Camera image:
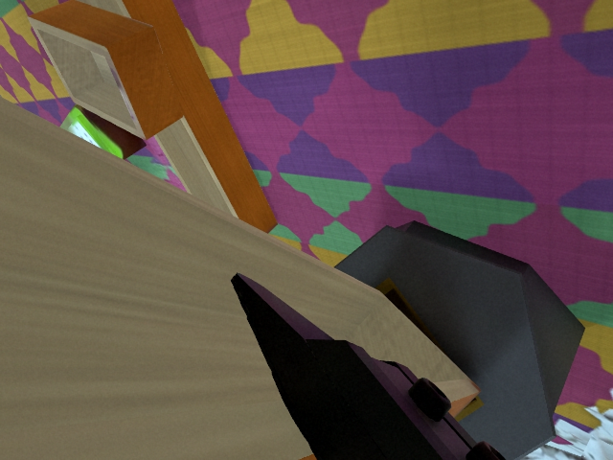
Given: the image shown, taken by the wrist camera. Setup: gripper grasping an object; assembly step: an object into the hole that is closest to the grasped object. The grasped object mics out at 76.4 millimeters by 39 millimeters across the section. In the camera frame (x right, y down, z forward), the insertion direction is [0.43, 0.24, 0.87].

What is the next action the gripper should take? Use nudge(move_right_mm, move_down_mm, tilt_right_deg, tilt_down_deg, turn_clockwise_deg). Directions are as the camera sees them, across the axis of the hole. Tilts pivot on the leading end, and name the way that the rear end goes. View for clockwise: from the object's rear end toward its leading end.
nudge(-1.4, -1.7, 3, 3, 10)
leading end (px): (403, 360)
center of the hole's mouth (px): (402, 357)
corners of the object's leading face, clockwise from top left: (380, 291), (481, 389), (430, 442), (338, 337)
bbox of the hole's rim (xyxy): [339, 283, 477, 440]
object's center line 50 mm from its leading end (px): (374, 358)
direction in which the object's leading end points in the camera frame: [0.47, 0.29, 0.84]
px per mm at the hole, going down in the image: 1.8
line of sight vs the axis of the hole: 13 degrees
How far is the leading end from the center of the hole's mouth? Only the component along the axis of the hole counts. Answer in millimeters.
Unclear from nearly end-on: about 0 to 11 mm. A look from the side would help.
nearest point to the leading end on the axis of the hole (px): (400, 357)
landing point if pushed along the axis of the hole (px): (404, 360)
